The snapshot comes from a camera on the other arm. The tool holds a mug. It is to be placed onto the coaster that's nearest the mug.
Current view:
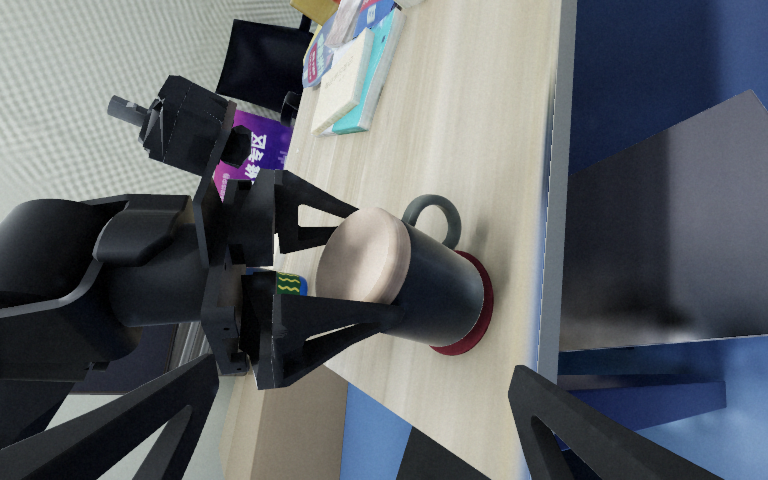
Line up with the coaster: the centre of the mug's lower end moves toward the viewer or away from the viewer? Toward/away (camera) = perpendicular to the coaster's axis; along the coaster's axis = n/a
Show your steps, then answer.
Leading end at (441, 298), coaster at (447, 300)
Gap along the axis ≈ 15.2 mm
Pushed straight on, it lands at (453, 301)
Its miss has a component of 6.4 px toward the viewer
Scale that way ≈ 0.84 px/mm
Offset = 6.4 / 0.84 = 7.6 mm
Answer: away
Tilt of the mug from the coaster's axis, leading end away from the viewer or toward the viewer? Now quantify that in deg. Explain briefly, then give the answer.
If it were straight, the mug would be seen about 45° from end-on
It's seen about 37° from end-on
Its tail end leans 45 - 37 = 8° toward the viewer, so its leading end points away from the viewer
Answer: 8° away
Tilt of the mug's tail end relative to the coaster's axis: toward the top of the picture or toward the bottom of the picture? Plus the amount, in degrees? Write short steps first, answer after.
Leading end at (441, 298)
50 mm back along its center line: (404, 282)
If it were straight, that would be at (396, 290)
The difference has a component of 9.1 px toward the top of the picture
At about 1.32 px/mm, that's 9.1 / 1.32 = 6.9 mm
Its tail end leans asin(6.9 / 50) = 8° that way, so its leading end points toward the bottom of the picture
Answer: 8° up
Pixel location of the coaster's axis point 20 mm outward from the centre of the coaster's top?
(431, 297)
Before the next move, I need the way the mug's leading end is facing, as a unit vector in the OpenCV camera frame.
[0.68, 0.37, 0.63]
